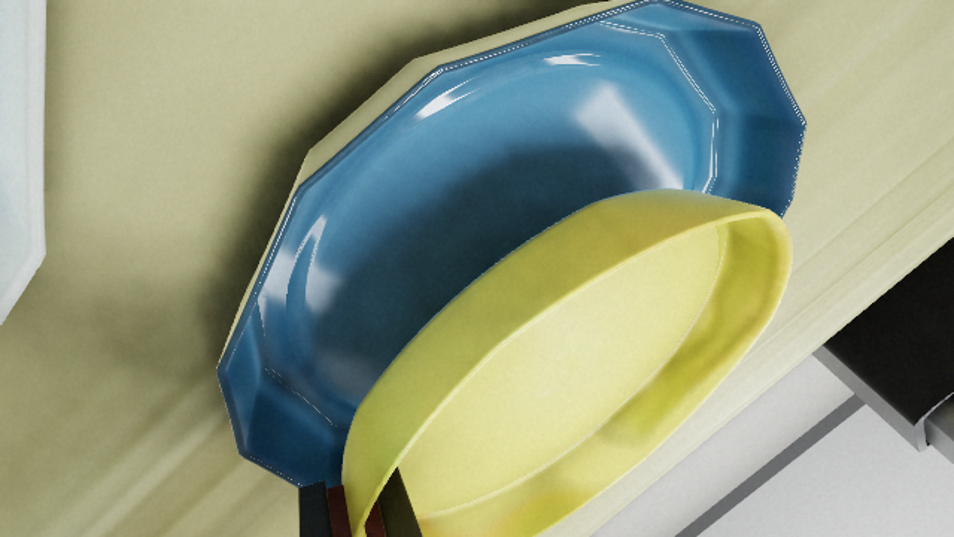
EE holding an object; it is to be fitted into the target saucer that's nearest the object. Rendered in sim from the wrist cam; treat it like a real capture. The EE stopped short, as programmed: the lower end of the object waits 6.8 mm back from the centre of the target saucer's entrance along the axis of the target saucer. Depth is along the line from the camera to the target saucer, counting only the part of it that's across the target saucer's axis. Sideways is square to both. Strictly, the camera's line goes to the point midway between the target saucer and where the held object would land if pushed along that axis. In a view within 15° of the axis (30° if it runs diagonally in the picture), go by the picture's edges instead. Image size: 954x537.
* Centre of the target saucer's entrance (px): (552, 317)
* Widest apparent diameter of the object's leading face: 459 px
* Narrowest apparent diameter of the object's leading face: 190 px
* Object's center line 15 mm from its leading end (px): (590, 421)
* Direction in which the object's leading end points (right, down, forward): [-0.52, -0.64, 0.57]
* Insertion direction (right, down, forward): [-0.45, -0.64, 0.63]
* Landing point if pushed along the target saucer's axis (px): (533, 348)
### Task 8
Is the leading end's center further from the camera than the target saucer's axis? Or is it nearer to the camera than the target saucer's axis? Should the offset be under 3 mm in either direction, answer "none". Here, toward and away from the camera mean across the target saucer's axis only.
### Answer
Further
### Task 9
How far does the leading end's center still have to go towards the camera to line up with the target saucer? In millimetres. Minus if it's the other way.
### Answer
5.8
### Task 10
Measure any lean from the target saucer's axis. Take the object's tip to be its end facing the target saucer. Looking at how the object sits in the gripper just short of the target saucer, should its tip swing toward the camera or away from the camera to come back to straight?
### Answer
Its tip should swing 4.6° away from the camera.
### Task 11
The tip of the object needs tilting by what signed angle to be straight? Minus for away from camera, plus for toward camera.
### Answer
-4.6°
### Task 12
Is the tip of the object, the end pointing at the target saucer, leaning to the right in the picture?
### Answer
No
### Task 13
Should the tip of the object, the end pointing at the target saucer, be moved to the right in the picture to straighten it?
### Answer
Yes
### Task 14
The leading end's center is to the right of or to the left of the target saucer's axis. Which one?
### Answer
Left
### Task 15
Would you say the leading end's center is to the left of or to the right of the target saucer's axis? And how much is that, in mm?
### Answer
Left, 7.6 mm
